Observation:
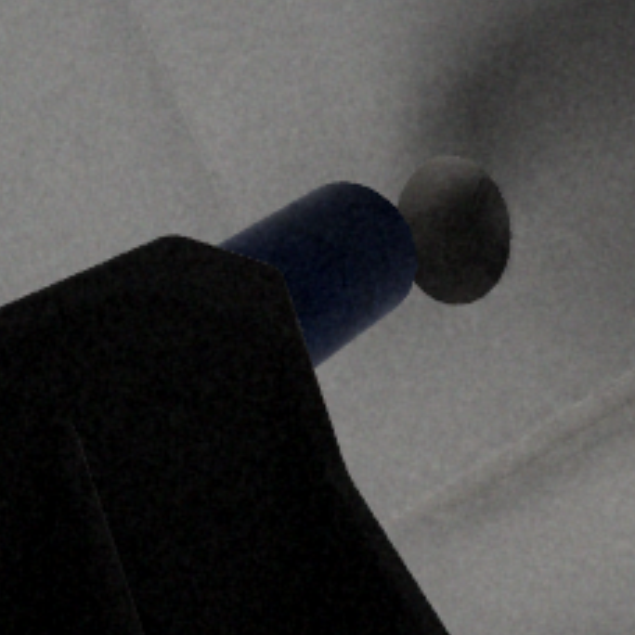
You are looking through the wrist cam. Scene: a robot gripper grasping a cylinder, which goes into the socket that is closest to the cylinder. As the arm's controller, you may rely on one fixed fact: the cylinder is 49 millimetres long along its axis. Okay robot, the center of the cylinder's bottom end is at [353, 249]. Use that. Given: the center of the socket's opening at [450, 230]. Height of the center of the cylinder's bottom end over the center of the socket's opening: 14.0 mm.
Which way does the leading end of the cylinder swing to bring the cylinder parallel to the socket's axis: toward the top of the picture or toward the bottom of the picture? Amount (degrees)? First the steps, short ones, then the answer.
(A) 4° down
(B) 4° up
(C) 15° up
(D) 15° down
Leading end at [353, 249]
10 mm back along its center line: [307, 279]
If it were straight, that would be at [288, 256]
The difference has a component of 25.4 px toward the bottom of the picture
At about 9.69 px/mm, that's 25.4 / 9.69 = 2.6 mm
Its tail end leans asin(2.6 / 10) = 15° that way, so its leading end points toward the top of the picture
So: D
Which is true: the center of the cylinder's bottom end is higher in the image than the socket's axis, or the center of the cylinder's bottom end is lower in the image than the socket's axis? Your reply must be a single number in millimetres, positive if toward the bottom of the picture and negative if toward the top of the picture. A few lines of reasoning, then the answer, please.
Leading end at [353, 249], socket at [450, 230]
Gap along the axis ≈ 14.0 mm
Pushed straight in, it lands at [436, 240]
Its miss has a component of 8.7 px toward the bottom of the picture
Scale that way ≈ 8.81 px/mm
Offset = 8.7 / 8.81 = 1.0 mm
So: 1.0
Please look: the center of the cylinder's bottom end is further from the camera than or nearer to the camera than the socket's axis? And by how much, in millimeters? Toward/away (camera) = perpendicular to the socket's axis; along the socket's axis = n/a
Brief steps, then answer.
Leading end at [353, 249], socket at [450, 230]
Gap along the axis ≈ 14.0 mm
Pushed straight in, it lands at [436, 240]
Its miss has a component of 15.3 px further from the camera
Scale that way ≈ 6.82 px/mm
Offset = 15.3 / 6.82 = 2.2 mm
So: 2.2 mm further
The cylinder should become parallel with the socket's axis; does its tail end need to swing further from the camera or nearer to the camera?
further
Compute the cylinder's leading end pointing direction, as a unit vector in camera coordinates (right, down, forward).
[0.51, -0.28, 0.81]
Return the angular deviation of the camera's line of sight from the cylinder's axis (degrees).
35
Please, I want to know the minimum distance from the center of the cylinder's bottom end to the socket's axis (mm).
2.5
